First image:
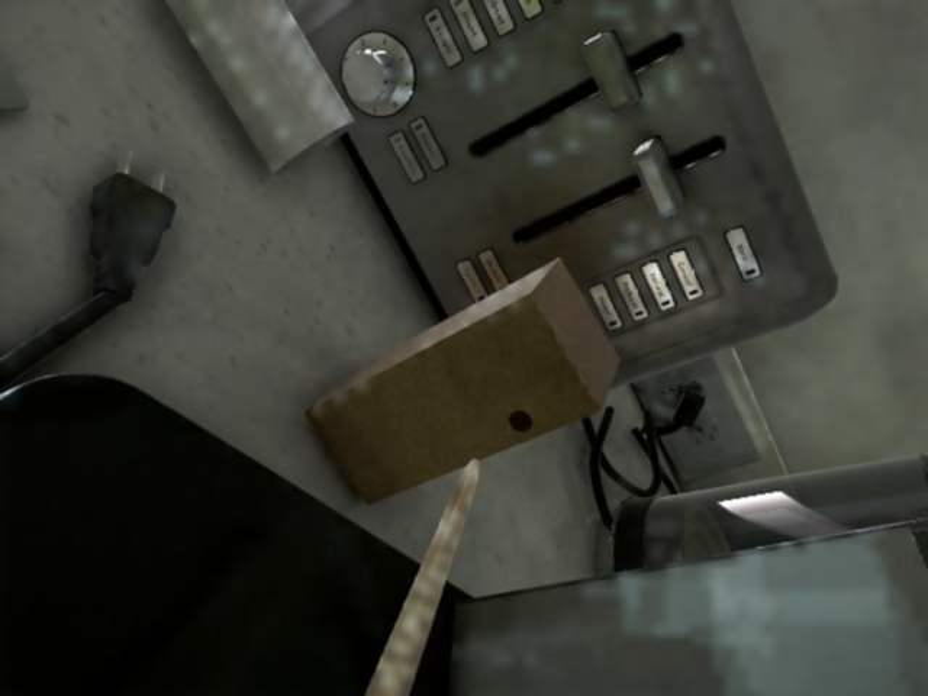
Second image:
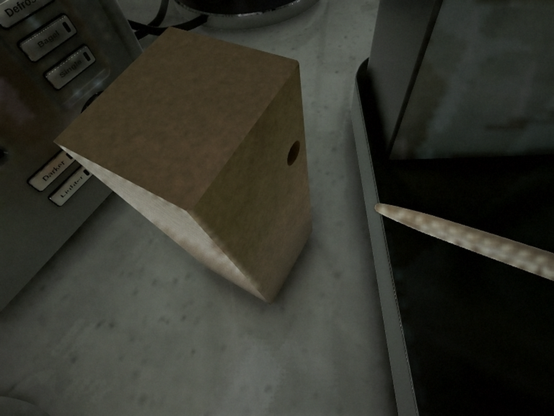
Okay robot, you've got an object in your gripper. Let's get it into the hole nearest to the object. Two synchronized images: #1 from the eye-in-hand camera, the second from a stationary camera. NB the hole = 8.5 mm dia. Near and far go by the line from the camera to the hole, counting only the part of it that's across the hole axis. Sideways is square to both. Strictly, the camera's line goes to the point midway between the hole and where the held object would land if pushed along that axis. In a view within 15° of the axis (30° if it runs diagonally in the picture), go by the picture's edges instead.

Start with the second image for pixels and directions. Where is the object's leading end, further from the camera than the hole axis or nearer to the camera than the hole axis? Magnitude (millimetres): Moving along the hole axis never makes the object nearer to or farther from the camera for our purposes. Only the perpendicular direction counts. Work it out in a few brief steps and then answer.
The second image: leading end at (375, 206), hole at (293, 153)
The first image: leading end at (475, 462), hole at (520, 421)
Let g be the gap along the axis, d the offset away from the second image's camera, and s the offset downward in the second image
s ≈ 6.0 mm
In the second image it looks 29.1 mm out along the axis: 0.94 g + 0.35 d - 0.01 s = 29.1
In the first image it looks 18.6 mm out along the axis: 0.54 g + 0.84 d - 0.03 s = 18.6
Solving: g = 29.8 mm, d = 3.2 mm
So: 3.2 mm further
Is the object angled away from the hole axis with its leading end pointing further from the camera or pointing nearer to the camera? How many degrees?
19° further
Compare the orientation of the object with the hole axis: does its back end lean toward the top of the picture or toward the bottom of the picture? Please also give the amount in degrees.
4° up
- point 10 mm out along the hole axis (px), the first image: (512, 435)
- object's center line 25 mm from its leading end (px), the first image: (464, 489)
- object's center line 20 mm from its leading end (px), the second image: (445, 230)
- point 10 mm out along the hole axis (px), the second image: (321, 164)
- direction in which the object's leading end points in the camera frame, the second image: [-0.72, -0.32, 0.62]
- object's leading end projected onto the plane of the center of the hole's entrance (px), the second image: (289, 171)
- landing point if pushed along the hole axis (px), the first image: (502, 418)
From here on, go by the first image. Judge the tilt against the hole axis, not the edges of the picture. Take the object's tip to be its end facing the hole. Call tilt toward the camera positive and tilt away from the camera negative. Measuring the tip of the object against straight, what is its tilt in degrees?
-19°
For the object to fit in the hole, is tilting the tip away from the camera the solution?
No
